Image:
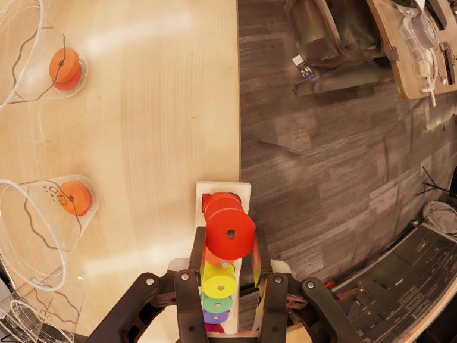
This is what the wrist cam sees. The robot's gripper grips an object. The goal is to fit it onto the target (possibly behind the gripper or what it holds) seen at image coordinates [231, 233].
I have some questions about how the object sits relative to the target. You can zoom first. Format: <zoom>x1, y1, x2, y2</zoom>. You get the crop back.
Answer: <zoom>190, 180, 290, 280</zoom>
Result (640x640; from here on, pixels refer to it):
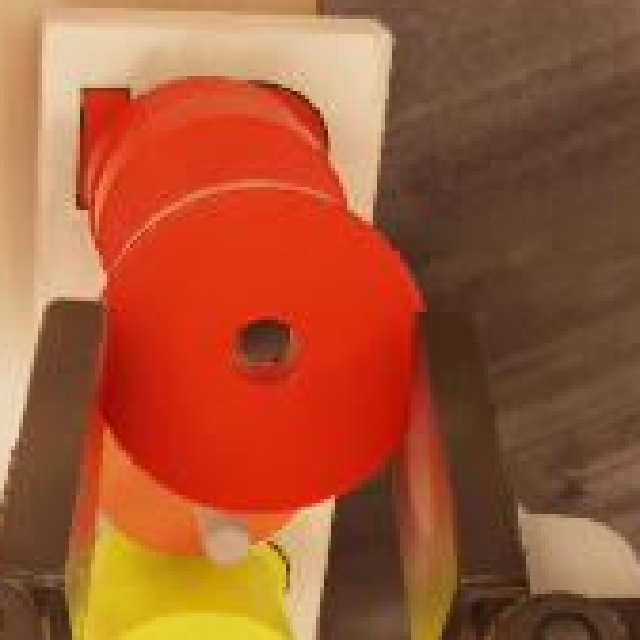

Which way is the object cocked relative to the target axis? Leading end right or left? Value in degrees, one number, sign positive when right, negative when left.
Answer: +1.0

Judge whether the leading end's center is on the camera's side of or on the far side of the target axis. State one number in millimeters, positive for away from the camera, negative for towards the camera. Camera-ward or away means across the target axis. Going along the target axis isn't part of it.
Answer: -6

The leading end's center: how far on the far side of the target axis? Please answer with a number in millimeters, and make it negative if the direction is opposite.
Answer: -6

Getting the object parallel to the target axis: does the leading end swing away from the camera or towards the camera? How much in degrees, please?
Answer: 19.0° towards

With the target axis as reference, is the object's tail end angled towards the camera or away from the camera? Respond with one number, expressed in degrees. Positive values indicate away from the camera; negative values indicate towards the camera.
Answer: -19.0
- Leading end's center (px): (256, 337)
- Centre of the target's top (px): (265, 340)
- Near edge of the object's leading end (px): (208, 187)
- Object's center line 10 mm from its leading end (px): (260, 356)
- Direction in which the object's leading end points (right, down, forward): [-0.04, 0.10, 0.99]
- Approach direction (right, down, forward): [-0.15, -0.21, 0.97]
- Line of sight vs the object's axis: 11.9°
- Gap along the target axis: 8 mm
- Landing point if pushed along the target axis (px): (245, 304)
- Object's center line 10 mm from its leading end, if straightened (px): (271, 382)
